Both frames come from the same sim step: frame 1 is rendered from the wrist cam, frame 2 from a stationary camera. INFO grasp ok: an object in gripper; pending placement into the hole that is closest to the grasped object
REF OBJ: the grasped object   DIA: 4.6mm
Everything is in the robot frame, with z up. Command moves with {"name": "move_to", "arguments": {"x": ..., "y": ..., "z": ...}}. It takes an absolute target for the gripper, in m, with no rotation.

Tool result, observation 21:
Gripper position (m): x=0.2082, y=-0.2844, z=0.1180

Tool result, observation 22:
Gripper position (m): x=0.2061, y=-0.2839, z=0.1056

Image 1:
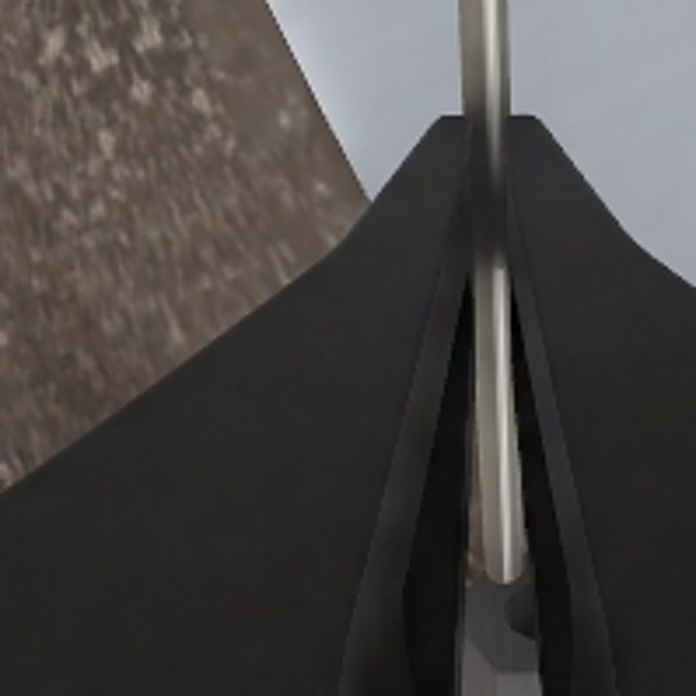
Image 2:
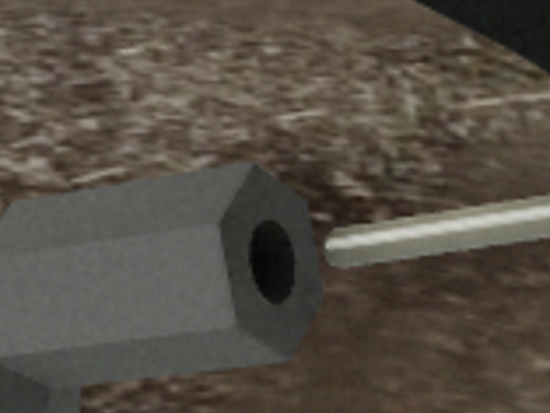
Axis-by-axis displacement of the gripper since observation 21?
x=-0.0021, y=0.0005, z=-0.0124
